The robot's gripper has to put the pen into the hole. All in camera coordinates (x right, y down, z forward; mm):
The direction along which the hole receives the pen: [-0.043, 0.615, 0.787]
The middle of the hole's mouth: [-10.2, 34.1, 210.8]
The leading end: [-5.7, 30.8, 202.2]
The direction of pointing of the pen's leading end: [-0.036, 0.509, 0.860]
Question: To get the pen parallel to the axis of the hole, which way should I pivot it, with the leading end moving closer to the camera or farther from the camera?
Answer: closer
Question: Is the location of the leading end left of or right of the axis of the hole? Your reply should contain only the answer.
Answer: right
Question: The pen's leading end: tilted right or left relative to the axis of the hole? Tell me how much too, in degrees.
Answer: 0°
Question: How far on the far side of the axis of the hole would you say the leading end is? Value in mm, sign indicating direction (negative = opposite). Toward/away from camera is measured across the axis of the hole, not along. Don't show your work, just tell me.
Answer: -2.6
